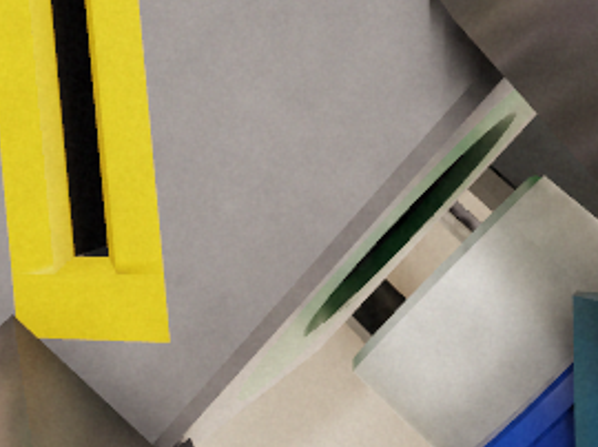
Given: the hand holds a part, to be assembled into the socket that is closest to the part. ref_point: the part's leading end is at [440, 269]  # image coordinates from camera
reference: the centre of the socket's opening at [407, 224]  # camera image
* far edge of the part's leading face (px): [443, 271]
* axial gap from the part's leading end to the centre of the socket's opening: 6.1 mm
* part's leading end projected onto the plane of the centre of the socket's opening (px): [400, 233]

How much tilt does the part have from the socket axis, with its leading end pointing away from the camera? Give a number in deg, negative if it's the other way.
0
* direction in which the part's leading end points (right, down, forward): [-0.67, -0.65, 0.36]

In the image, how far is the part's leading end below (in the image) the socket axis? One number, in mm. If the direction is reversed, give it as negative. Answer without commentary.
1.4

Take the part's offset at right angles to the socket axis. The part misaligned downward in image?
Yes
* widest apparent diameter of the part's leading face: 273 px
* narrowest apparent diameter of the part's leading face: 7 px

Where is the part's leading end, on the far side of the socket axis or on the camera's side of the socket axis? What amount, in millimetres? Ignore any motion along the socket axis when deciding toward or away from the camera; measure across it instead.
Hard to tell from this view: somewhere between 1.0 mm to the camera's side and 17.0 mm to the far side. A closer look or another angle would help.
